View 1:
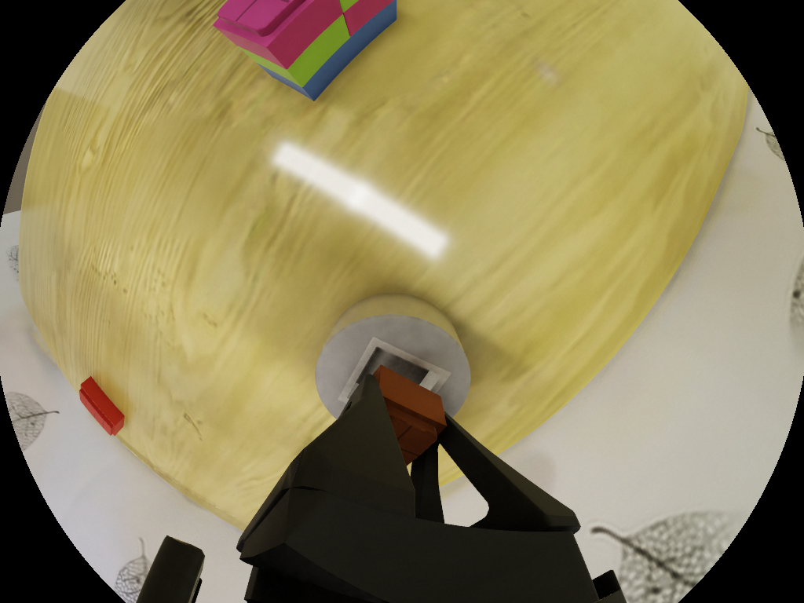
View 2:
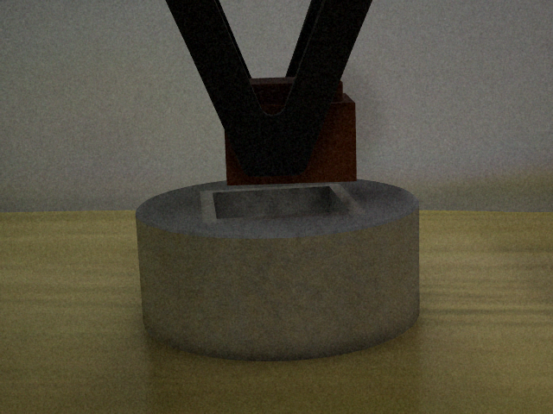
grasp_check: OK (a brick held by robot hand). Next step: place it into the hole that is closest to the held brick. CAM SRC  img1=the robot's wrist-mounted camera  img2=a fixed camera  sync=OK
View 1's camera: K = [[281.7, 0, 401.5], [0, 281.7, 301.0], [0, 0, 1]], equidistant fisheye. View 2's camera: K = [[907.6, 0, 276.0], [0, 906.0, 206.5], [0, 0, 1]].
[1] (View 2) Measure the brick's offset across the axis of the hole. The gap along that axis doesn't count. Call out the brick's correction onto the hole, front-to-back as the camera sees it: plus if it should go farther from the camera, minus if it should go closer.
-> -2.2 mm
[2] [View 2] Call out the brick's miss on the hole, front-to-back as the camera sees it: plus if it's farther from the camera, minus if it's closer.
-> +2.2 mm
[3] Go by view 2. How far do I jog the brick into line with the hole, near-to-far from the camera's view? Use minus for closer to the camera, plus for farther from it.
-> -2.2 mm
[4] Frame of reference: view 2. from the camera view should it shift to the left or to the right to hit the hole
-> to the left
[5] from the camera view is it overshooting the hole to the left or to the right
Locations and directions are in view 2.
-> to the right
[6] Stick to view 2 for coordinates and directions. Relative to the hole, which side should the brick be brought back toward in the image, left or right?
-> Left
